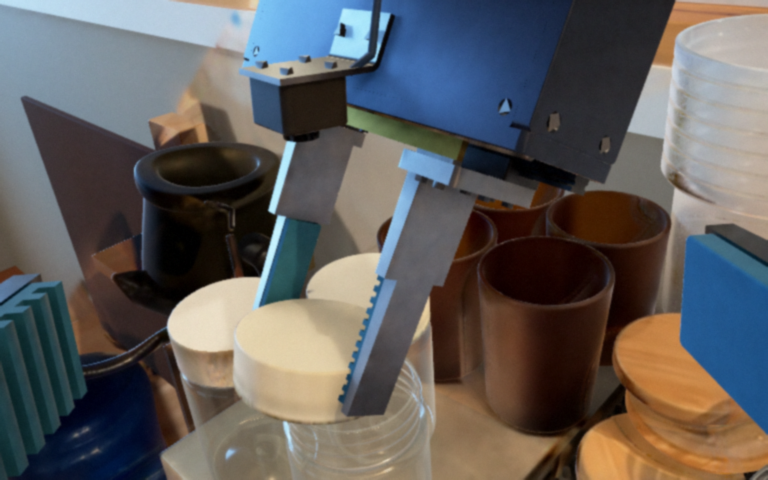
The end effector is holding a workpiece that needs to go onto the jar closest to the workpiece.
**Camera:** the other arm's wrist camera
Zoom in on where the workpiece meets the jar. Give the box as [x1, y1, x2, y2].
[190, 120, 550, 480]
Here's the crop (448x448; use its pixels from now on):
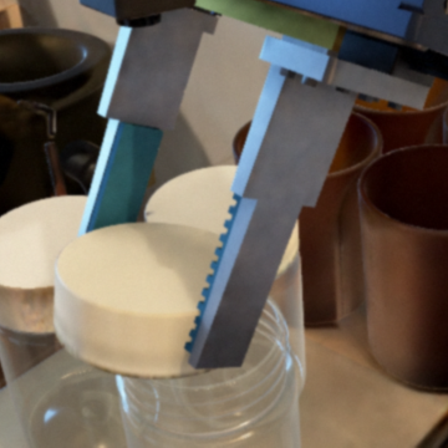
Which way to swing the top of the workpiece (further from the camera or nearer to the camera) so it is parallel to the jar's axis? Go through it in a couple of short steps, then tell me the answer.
If it were straight, the workpiece would be seen about 49° from end-on
It's seen about 59° from end-on
Its top leans 59 - 49 = 10° further from the camera, so its leading end points nearer to the camera
So: nearer
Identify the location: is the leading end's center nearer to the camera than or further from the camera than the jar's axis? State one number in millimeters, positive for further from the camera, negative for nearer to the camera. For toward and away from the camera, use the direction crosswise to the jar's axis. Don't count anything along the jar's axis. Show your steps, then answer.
Leading end at [154, 322], jar at [200, 328]
Gap along the axis ≈ 13.8 mm
Pushed straight on, it lands at [160, 355]
Its miss has a component of 19.8 px nearer to the camera
Scale that way ≈ 2.12 px/mm
Offset = 19.8 / 2.12 = 9.3 mm
So: -9.3
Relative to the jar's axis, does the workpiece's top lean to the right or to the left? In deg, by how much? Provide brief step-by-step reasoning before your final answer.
Leading end at [154, 322]
20 mm back along its center line: [158, 264]
If it were straight, that would be at [146, 271]
The difference has a component of 12.7 px to the right
At about 3.35 px/mm, that's 12.7 / 3.35 = 3.8 mm
Its top leans asin(3.8 / 20) = 11° that way, so its leading end points to the left
So: right, 11°
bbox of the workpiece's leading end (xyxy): [53, 275, 252, 380]
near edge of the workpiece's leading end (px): [163, 380]
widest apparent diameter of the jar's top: 168 px
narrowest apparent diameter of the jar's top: 114 px
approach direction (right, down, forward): [0.07, 0.86, 0.50]
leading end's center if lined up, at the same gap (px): [196, 295]
